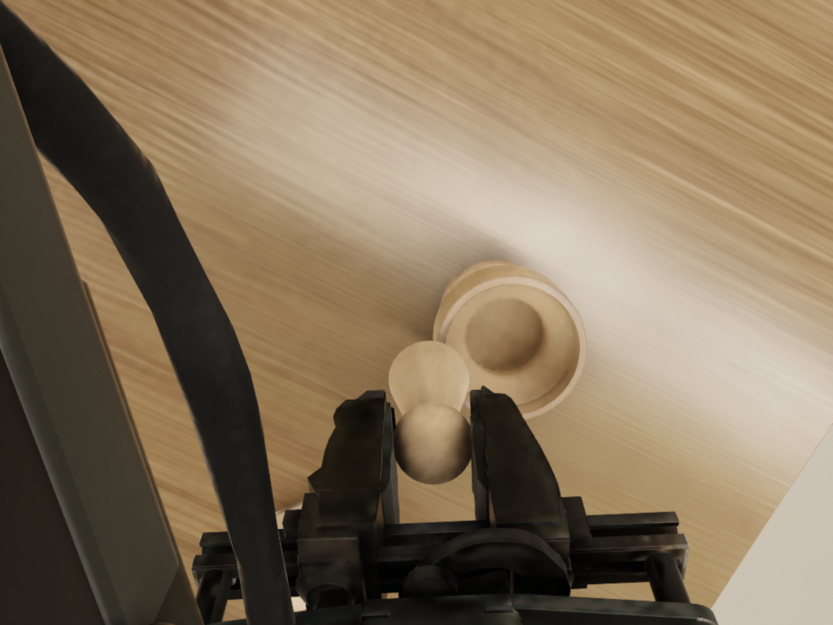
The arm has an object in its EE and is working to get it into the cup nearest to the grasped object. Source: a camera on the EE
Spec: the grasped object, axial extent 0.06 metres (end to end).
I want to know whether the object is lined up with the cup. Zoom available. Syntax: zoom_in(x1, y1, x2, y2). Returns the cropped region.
zoom_in(200, 105, 720, 625)
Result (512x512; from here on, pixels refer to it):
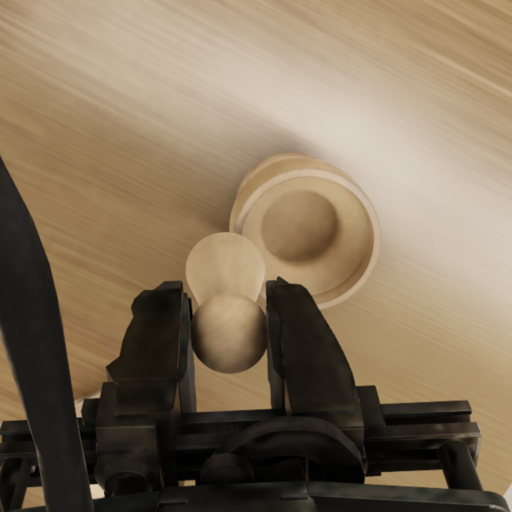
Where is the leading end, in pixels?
[225, 270]
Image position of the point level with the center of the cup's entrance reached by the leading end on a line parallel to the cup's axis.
[225, 265]
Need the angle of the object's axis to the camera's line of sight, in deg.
19
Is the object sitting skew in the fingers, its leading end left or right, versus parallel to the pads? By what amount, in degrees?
1° left
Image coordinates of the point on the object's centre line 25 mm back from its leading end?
[227, 298]
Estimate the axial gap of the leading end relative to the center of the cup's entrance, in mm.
5.2
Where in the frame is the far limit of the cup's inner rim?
[321, 303]
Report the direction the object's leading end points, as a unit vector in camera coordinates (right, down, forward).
[-0.01, -0.23, 0.97]
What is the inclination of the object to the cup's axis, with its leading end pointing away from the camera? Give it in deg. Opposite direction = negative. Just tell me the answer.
-1
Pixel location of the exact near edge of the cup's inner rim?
[292, 178]
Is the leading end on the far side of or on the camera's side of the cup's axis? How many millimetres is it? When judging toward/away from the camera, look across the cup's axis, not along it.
1.2 mm to the far side
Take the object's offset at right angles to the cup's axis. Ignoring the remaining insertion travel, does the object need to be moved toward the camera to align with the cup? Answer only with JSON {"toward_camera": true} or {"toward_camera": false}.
{"toward_camera": true}
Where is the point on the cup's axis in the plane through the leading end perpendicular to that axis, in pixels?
[309, 246]
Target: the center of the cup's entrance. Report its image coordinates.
[307, 241]
